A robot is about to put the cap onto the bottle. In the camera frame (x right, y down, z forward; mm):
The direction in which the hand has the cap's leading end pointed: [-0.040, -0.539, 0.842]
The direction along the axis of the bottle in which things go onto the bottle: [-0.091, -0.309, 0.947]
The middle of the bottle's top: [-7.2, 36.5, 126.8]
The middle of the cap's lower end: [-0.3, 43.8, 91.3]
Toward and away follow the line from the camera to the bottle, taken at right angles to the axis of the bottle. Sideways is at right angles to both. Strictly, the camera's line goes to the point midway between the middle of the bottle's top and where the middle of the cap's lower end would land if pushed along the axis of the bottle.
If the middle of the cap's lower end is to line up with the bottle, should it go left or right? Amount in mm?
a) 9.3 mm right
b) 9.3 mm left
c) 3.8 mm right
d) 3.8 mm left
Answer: d
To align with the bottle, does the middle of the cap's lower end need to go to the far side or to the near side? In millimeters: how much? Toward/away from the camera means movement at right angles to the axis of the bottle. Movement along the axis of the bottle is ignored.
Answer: 3.9 mm to the far side
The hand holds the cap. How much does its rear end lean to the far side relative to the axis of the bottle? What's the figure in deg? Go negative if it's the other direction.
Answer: 14
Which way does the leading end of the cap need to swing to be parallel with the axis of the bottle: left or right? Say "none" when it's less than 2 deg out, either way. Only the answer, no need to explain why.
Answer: Left
